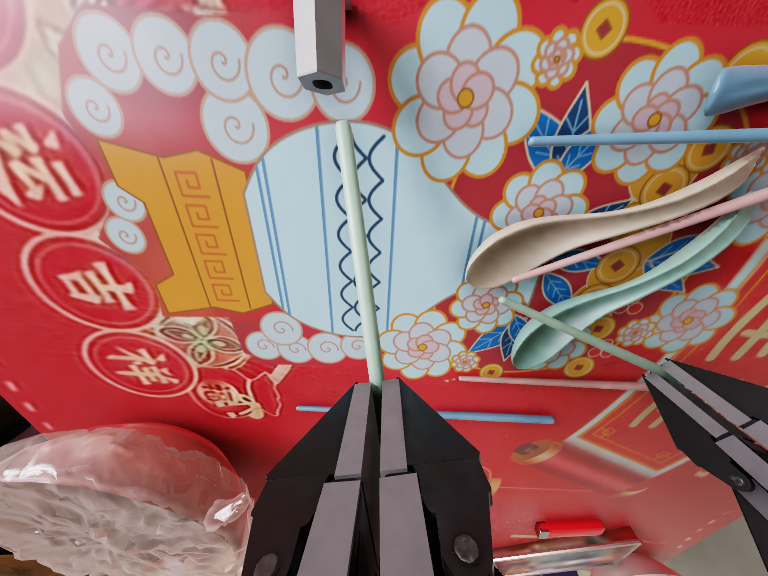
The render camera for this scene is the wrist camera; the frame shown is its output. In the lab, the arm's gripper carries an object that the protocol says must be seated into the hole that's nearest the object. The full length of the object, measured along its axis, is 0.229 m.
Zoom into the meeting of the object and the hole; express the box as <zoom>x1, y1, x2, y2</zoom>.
<zoom>260, 60, 420, 220</zoom>
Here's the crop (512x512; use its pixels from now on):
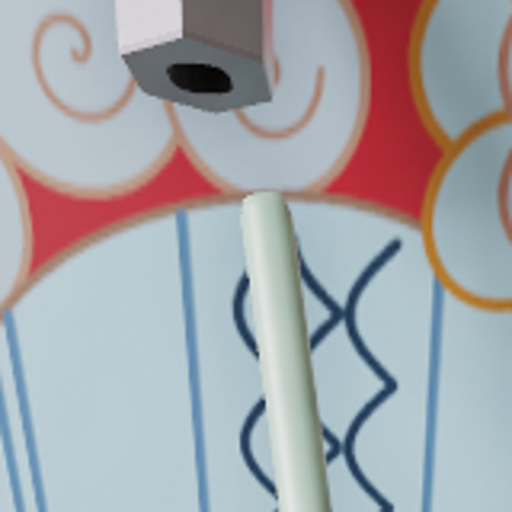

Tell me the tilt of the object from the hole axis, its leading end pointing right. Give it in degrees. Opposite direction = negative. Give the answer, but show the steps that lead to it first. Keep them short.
Leading end at (264, 200)
20 mm back along its center line: (287, 365)
If it were straight, that would be at (266, 382)
The difference has a component of 18.1 px right
At about 8.27 px/mm, that's 18.1 / 8.27 = 2.2 mm
Its rear end leans asin(2.2 / 20) = 6° that way, so its leading end points left
Answer: -6

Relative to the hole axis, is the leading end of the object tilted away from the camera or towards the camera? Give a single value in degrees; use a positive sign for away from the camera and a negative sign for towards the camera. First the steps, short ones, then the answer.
If it were straight, the object would be seen about 74° from end-on
It's seen about 55° from end-on
Its rear end leans 74 - 55 = 19° towards the camera, so its leading end points away from the camera
Answer: 19

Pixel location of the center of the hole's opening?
(200, 79)

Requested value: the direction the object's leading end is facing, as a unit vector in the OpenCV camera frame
[-0.13, -0.99, 0.02]

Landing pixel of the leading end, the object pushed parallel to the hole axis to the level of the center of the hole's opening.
(263, 84)

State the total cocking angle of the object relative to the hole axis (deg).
21
